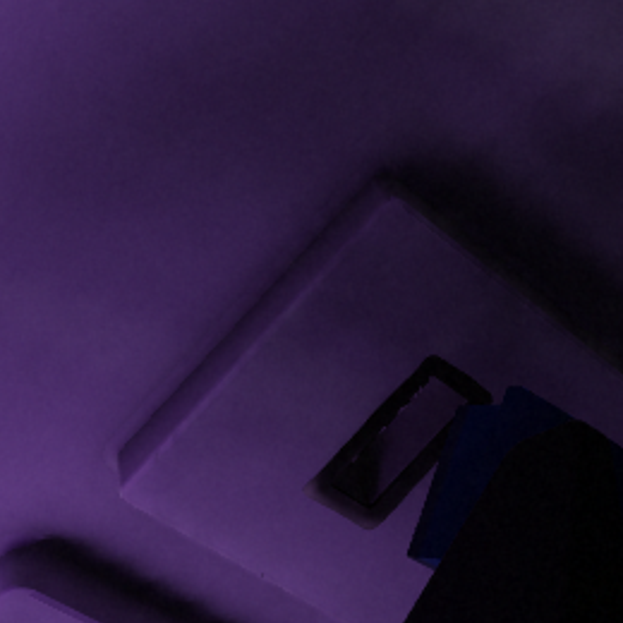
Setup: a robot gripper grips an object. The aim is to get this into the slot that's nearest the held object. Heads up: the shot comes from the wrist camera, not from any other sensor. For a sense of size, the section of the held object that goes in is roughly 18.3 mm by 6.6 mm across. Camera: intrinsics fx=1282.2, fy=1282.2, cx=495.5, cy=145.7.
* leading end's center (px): (452, 489)
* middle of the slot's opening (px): (401, 443)
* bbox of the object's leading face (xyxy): [405, 405, 496, 577]
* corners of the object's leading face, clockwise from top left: (458, 405), (496, 428), (447, 577), (405, 556)
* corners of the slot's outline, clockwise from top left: (432, 374), (472, 403), (370, 511), (328, 485)
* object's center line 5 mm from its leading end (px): (480, 491)
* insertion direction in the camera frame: [-0.31, -0.36, 0.88]
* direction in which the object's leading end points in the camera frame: [-0.66, 0.17, 0.73]
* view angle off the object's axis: 39°
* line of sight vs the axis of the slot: 37°
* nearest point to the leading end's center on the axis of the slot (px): (434, 520)
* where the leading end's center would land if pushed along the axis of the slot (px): (417, 415)

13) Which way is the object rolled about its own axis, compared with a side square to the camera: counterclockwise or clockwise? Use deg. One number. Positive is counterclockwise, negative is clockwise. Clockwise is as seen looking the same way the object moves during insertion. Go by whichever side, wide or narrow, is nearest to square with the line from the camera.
-21

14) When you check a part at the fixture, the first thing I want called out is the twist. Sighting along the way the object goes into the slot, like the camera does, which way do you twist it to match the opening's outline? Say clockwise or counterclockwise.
clockwise

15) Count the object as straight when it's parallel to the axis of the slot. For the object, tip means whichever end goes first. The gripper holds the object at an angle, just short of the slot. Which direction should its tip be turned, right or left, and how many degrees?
Right, 34 degrees

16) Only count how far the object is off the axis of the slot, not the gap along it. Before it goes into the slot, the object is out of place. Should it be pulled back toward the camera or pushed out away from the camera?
Pushed out

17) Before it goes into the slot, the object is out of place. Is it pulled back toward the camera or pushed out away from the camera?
Pulled back

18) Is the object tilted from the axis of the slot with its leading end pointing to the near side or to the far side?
far side

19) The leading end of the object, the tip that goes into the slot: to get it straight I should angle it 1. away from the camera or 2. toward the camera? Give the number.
2
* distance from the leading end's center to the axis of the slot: 4.4 mm
